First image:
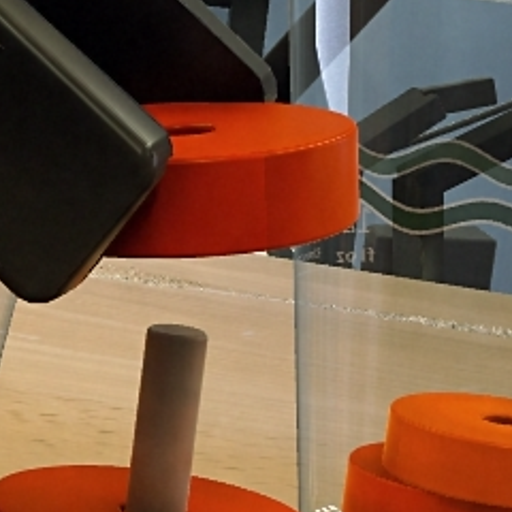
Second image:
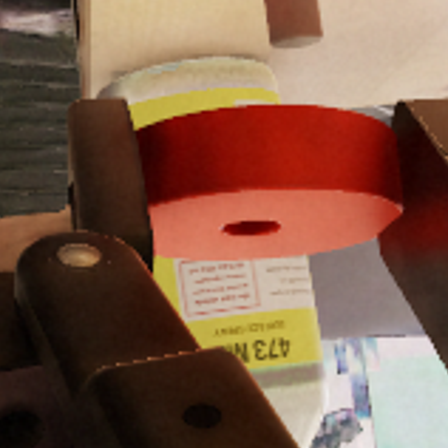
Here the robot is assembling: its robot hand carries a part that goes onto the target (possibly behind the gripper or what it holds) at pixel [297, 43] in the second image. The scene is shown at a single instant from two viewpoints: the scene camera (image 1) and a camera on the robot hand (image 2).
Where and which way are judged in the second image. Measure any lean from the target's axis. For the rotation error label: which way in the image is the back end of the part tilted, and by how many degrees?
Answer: Left, 3°
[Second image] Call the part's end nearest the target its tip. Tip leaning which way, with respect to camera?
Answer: Away from the camera.
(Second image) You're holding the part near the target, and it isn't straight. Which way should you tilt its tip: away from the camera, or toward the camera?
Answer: toward
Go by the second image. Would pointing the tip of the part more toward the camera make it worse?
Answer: No
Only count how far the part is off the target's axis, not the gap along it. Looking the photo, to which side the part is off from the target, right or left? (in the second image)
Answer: Left
